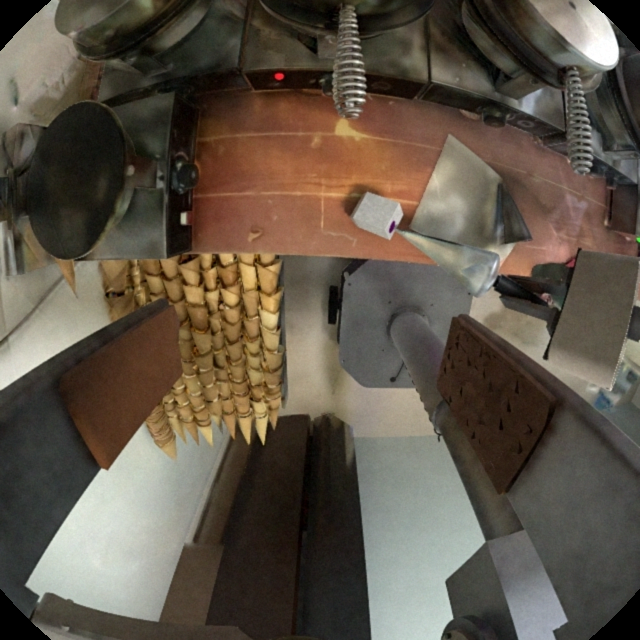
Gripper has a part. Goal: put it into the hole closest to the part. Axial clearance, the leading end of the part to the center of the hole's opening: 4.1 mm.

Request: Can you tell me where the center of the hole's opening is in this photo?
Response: [392, 227]

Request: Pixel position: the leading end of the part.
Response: [394, 229]

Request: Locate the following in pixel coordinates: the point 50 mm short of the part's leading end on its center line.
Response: [427, 244]

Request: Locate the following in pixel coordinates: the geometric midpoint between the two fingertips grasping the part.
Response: [507, 291]

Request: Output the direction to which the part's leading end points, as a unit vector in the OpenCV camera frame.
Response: [-0.82, -0.48, 0.32]

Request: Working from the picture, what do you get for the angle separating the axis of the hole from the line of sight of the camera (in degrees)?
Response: 71°

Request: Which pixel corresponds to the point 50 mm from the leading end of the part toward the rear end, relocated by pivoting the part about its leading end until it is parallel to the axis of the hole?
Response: [427, 242]

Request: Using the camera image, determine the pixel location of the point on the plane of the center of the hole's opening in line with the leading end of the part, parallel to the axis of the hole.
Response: [392, 228]

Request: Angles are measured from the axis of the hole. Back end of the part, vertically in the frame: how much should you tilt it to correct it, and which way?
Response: 2°, up

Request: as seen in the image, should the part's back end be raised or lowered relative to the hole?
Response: it should be raised.

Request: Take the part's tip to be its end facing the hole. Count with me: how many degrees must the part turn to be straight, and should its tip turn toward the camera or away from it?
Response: 5 degrees, away from the camera.

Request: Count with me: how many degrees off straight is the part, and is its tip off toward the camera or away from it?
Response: 5 degrees, toward the camera.

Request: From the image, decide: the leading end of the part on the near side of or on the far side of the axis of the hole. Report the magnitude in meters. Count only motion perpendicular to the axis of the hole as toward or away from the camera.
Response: Hard to tell from this view: somewhere between 0.0110 m to the near side and 0.0070 m to the far side. A closer look or another angle would help.
